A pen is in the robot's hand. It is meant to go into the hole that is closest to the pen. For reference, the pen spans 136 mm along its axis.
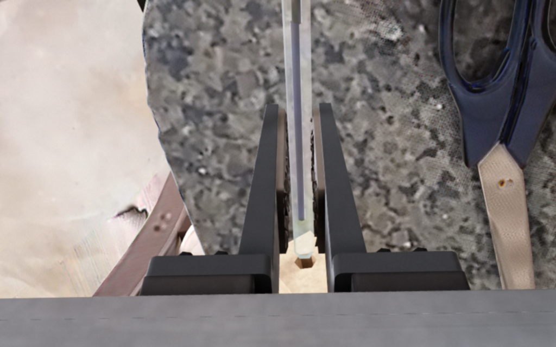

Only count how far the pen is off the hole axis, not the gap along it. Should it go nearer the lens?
Yes

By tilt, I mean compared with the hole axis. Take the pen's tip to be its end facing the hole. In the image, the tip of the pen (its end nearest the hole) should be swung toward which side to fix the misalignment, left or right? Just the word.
right

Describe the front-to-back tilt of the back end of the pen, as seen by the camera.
Leaning toward the camera

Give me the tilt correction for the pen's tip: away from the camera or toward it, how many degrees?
Toward the camera, 5°

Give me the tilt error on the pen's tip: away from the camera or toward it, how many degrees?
Away from the camera, 5°
